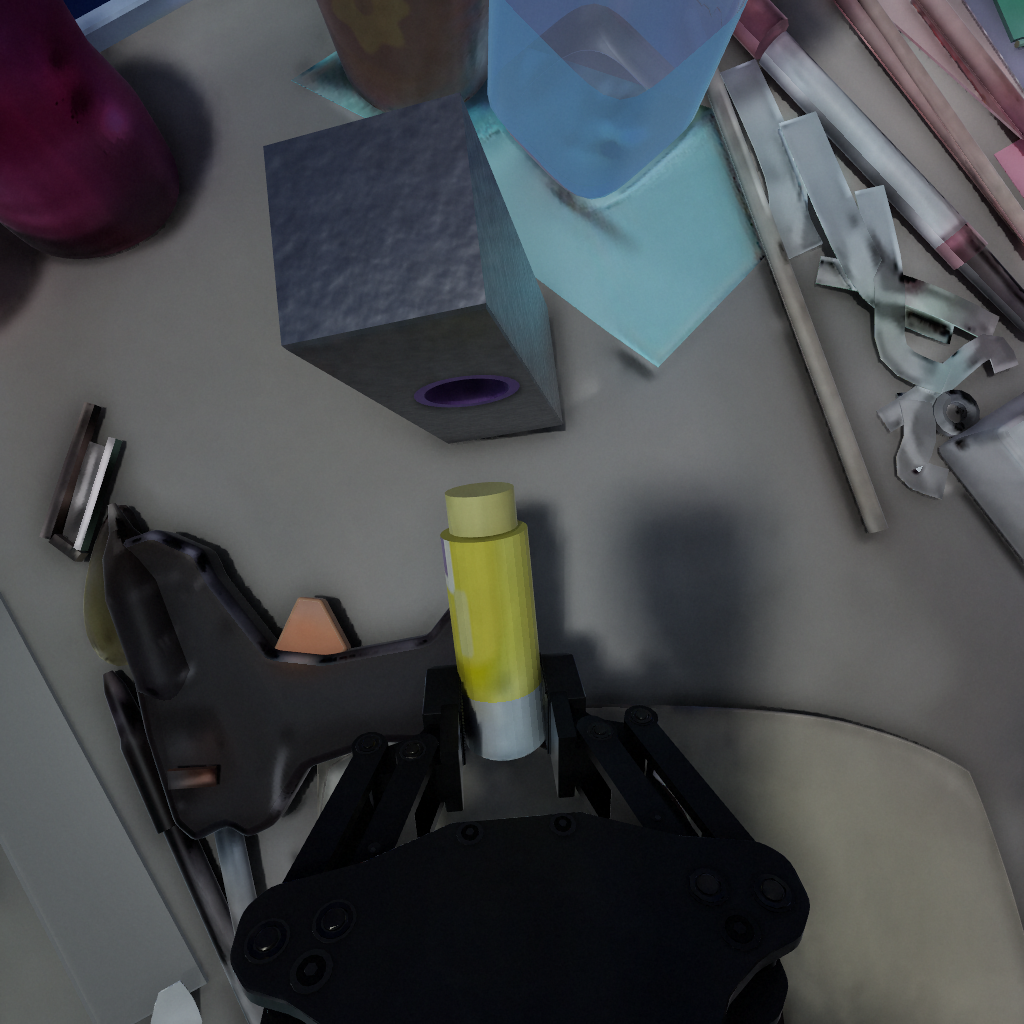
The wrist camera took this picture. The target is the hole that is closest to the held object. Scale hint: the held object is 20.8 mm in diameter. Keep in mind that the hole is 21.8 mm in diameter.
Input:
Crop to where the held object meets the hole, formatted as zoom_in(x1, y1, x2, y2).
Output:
zoom_in(160, 270, 730, 840)
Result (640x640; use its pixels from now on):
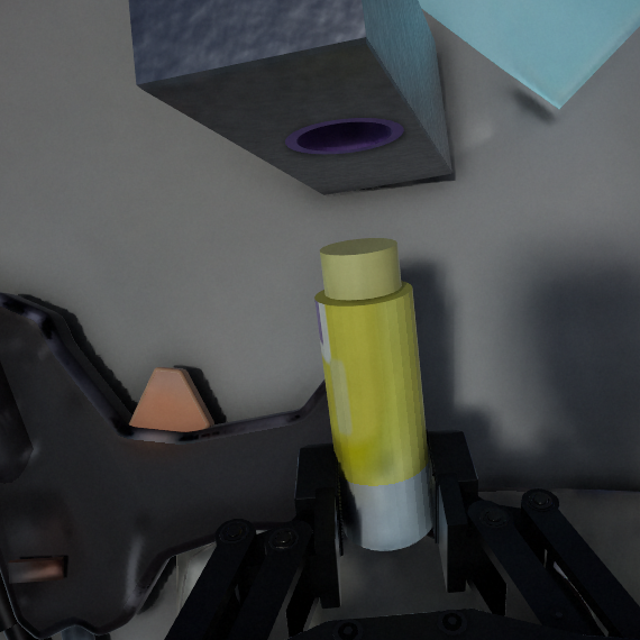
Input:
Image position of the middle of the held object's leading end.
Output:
[358, 246]
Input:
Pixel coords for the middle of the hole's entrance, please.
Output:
[344, 137]
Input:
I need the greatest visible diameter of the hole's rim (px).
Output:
96 px
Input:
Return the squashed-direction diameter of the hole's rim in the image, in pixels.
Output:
28 px
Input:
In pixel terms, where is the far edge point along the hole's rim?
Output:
[346, 150]
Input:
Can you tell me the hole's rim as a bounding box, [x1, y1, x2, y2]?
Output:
[296, 121, 392, 151]
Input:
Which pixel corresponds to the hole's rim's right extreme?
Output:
[392, 132]
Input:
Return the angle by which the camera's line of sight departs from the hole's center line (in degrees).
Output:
74°
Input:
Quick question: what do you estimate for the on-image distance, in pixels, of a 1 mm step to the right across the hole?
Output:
4.4
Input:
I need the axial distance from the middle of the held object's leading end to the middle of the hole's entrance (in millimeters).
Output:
26 mm
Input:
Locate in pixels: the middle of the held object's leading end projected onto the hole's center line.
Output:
[358, 252]
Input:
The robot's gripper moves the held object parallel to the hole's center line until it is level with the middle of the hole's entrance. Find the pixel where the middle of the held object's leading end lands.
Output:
[343, 122]
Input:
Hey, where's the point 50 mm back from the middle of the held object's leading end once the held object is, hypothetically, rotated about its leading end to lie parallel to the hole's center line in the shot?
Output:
[387, 490]
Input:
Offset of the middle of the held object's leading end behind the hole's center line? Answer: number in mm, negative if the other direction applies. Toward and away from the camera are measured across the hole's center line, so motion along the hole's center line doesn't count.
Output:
-11
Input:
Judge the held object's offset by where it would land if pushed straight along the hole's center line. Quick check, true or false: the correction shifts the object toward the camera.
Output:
False
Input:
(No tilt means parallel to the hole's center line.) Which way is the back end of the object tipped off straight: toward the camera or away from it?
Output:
The back end is tipped away from the camera.
